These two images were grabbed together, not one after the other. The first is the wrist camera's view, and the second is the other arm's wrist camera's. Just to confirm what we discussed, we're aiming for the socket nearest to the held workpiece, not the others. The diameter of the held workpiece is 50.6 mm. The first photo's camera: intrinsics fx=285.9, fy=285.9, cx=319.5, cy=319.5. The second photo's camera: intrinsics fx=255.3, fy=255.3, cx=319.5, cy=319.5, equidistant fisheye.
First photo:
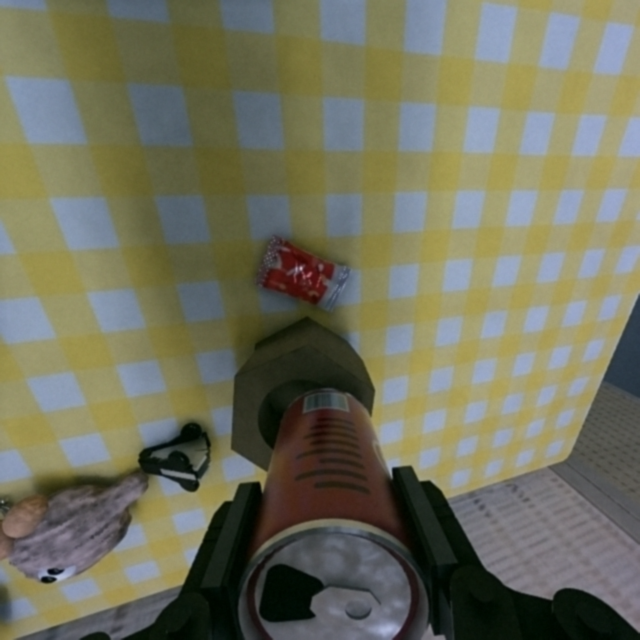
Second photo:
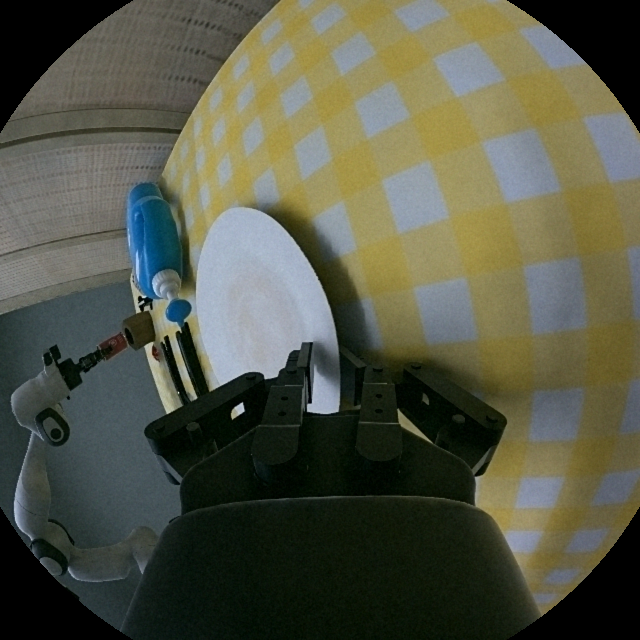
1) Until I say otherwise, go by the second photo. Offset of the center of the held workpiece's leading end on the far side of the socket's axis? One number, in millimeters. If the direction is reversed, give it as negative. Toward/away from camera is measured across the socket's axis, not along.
15
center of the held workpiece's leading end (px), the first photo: (326, 430)
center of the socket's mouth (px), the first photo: (301, 420)
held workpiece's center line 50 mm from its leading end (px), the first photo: (329, 502)
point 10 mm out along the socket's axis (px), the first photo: (299, 430)
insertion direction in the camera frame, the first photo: [0.01, -0.18, 0.98]
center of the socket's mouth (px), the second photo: (129, 336)
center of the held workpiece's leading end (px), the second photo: (124, 339)
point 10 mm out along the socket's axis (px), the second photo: (126, 337)
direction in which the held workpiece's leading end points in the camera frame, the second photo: [0.39, -0.41, 0.82]
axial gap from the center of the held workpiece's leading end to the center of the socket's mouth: 14 mm
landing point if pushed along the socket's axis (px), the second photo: (128, 337)
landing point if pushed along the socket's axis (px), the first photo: (326, 416)
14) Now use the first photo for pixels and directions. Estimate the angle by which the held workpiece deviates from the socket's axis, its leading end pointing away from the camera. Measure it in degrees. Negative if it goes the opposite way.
1
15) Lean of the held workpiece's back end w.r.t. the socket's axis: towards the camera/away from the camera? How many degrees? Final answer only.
towards, 1 degree
